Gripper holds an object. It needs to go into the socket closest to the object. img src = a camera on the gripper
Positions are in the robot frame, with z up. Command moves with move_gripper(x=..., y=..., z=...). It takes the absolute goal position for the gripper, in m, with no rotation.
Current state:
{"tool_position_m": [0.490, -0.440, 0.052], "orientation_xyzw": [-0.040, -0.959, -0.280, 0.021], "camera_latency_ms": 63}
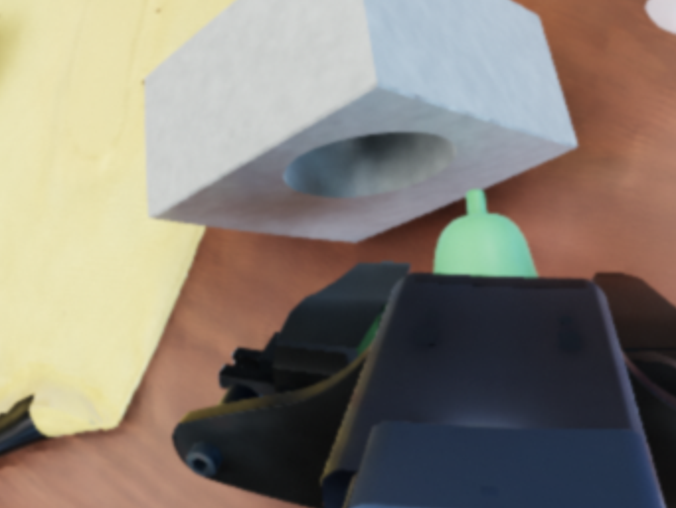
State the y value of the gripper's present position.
-0.440
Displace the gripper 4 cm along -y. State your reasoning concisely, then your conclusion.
Now at [0.490, -0.440, 0.052]
Move by [0.000, -0.040, 0.000]
x: 0.490 + 0.000 = 0.490
y: -0.440 - 0.040 = -0.480
z: 0.052 + 0.000 = 0.052
Final answer: move_gripper(x=0.490, y=-0.480, z=0.052)
